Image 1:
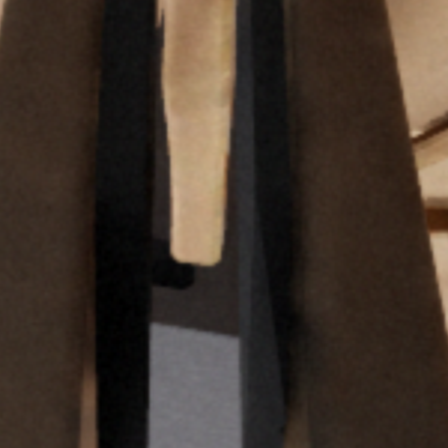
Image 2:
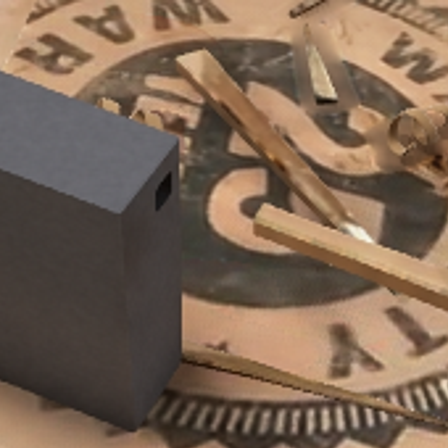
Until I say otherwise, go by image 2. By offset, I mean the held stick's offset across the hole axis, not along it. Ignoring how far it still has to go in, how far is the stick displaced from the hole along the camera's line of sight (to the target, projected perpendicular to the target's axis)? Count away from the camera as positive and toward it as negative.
-8 mm
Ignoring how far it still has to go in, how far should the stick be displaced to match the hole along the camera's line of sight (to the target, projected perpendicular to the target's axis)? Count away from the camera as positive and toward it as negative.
+8 mm
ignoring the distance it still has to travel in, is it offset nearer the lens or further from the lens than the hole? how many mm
nearer the lens, 8 mm
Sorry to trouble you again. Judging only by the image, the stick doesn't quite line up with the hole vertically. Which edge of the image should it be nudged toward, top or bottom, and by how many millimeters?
Bottom, 1 mm
